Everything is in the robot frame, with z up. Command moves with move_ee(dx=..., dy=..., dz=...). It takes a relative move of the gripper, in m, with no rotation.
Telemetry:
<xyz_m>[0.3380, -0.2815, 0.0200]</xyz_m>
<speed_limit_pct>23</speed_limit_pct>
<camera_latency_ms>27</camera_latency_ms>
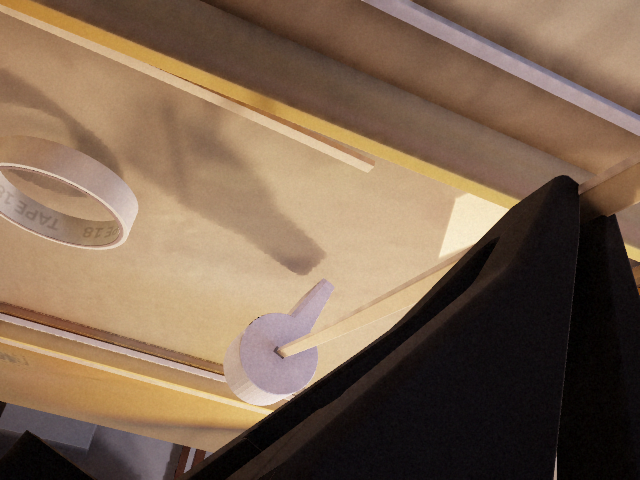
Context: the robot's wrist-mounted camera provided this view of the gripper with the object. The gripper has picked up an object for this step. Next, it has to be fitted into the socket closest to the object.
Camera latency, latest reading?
27 ms
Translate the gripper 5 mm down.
move_ee(dx=0.0000, dy=0.0000, dz=-0.0050)
